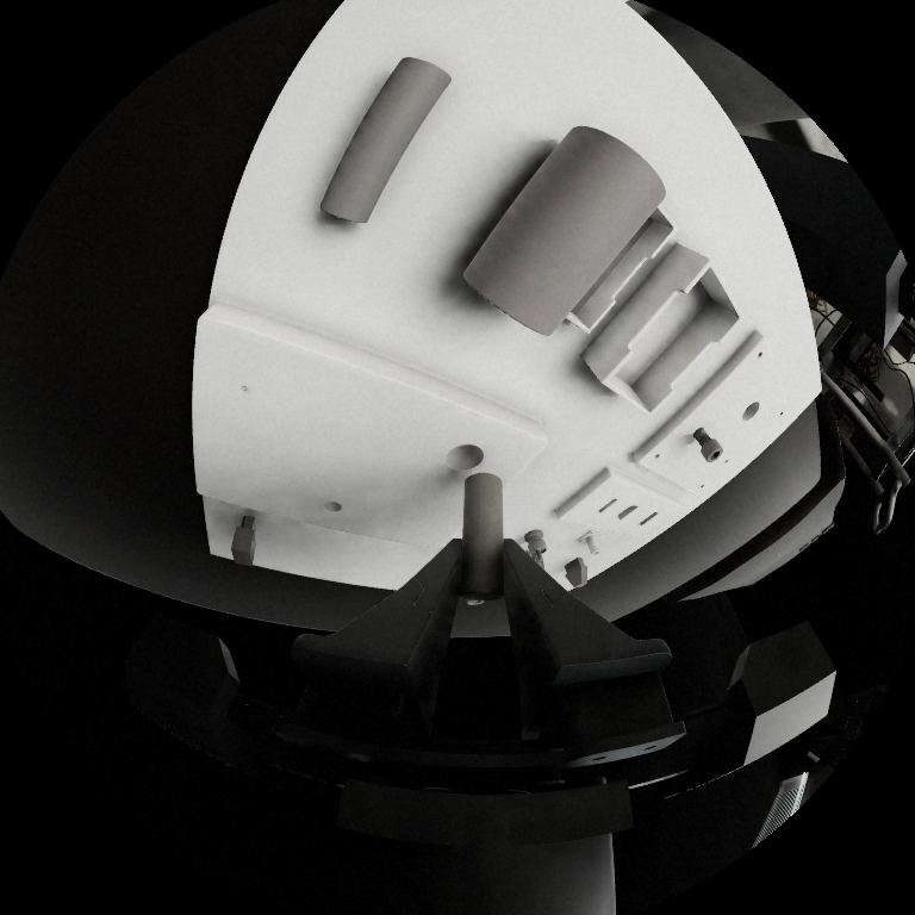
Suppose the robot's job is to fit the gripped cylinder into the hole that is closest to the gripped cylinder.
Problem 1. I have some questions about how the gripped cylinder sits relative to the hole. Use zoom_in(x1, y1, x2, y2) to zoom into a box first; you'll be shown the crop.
zoom_in(380, 440, 600, 660)
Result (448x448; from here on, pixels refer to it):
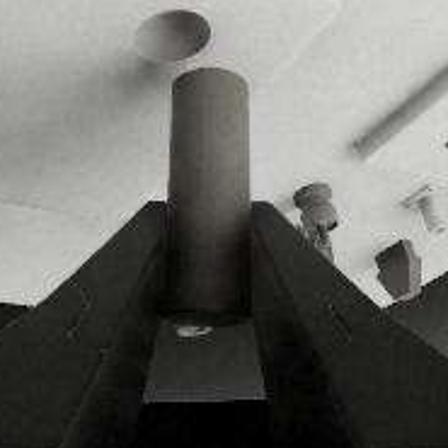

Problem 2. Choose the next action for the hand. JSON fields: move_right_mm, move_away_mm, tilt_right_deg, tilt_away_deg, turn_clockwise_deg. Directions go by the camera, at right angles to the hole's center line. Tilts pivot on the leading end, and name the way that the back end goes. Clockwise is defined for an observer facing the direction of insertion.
{"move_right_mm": -5.7, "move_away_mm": -3.8, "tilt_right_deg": 11, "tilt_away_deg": -6, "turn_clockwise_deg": 0}
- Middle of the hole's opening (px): (172, 37)
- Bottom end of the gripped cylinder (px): (210, 86)
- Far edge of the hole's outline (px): (178, 61)
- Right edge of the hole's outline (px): (210, 29)
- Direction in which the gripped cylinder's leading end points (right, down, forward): [0.04, -0.82, 0.57]
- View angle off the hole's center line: 49 degrees
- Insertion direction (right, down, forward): [-0.13, -0.74, 0.66]

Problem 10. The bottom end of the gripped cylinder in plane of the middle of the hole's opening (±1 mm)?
No
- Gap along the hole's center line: 12.2 mm
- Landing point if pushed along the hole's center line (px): (200, 43)
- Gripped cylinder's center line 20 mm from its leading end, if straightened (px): (228, 166)
